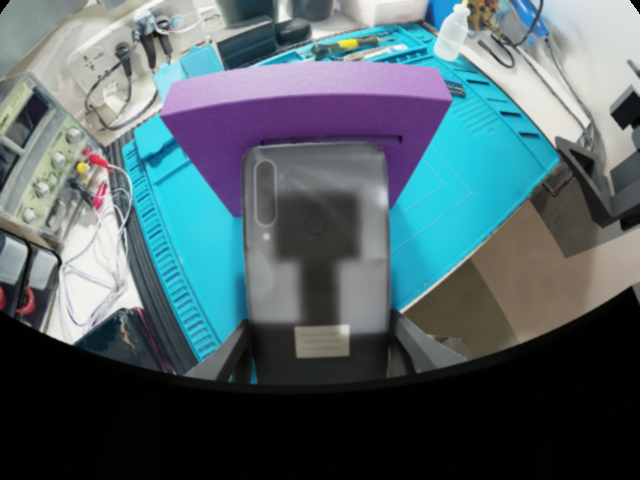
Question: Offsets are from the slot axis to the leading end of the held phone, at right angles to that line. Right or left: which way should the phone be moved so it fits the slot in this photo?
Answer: right

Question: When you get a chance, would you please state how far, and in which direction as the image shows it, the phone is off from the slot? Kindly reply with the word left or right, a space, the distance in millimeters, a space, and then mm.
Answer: left 10 mm

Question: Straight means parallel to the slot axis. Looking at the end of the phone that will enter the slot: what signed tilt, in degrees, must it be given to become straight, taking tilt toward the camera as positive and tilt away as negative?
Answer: -20°

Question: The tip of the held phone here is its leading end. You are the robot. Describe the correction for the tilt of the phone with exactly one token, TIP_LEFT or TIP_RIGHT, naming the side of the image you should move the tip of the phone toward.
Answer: TIP_LEFT

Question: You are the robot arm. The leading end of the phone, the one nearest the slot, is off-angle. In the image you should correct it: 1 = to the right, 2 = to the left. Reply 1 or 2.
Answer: 2

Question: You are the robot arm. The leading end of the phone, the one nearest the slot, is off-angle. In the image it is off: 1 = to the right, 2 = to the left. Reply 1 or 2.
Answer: 1
